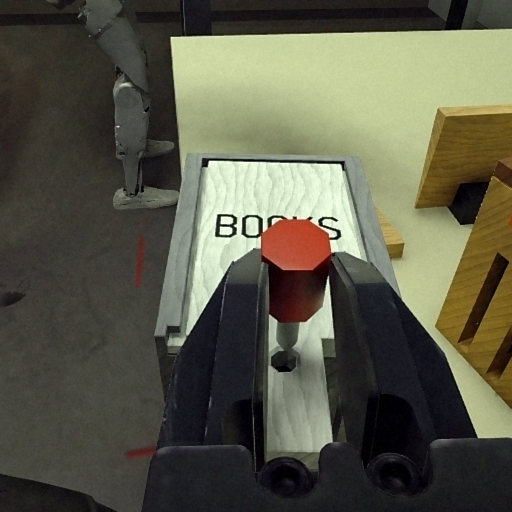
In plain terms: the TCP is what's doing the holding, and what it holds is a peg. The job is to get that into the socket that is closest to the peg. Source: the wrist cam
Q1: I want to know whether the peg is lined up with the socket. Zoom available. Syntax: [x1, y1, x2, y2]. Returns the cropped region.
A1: [190, 240, 350, 400]
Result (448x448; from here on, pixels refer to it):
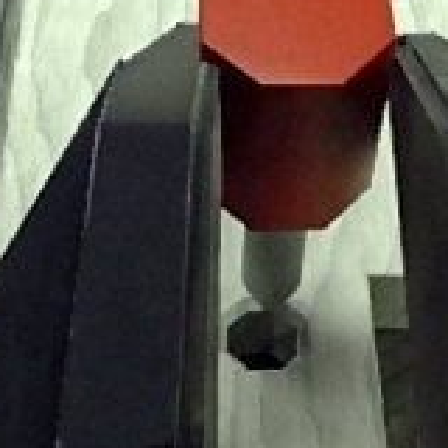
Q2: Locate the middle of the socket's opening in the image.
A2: [263, 333]
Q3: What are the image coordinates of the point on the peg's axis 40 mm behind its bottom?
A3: [294, 34]
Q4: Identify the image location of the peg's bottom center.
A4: [269, 295]
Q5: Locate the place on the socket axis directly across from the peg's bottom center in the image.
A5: [264, 322]
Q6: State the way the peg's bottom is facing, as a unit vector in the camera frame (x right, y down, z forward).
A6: [-0.01, 0.65, 0.76]
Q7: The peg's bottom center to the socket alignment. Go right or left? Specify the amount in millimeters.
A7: left, 0.2 mm
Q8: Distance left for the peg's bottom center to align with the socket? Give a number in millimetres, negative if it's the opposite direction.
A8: 0.2
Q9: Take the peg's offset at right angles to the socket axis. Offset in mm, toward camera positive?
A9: -3.4 mm
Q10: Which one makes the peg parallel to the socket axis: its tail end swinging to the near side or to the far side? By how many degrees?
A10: far side, 8°
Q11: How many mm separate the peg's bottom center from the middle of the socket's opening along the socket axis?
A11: 1.8 mm
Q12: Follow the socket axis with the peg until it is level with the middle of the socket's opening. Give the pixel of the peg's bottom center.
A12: [267, 307]
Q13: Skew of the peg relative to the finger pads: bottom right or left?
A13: left
